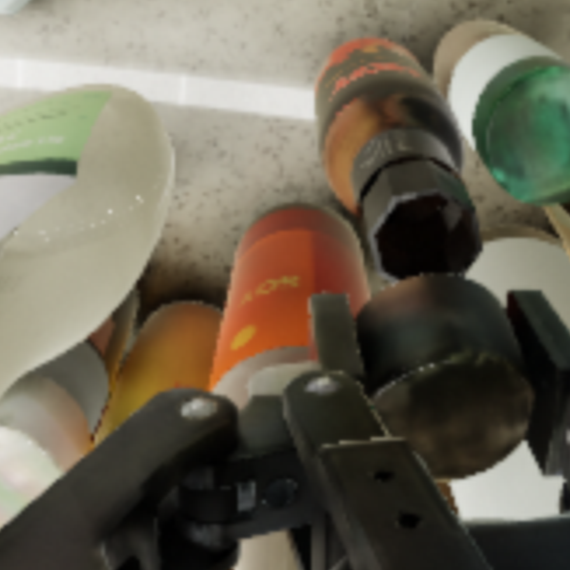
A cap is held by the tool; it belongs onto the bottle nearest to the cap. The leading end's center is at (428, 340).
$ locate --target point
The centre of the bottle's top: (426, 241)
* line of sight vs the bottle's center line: 25°
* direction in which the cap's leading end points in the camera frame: [-0.01, -0.54, 0.84]
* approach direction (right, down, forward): [0.02, -0.40, 0.92]
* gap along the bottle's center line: 36 mm
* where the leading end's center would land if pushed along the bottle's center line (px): (407, 265)
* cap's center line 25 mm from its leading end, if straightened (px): (446, 410)
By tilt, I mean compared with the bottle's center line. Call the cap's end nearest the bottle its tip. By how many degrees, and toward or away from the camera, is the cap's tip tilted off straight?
9 degrees, toward the camera.
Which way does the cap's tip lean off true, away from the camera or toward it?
Toward
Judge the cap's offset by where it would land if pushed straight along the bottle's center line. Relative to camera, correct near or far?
Near
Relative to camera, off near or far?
Far
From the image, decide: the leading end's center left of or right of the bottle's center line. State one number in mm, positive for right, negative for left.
-6
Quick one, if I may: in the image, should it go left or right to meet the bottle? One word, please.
right
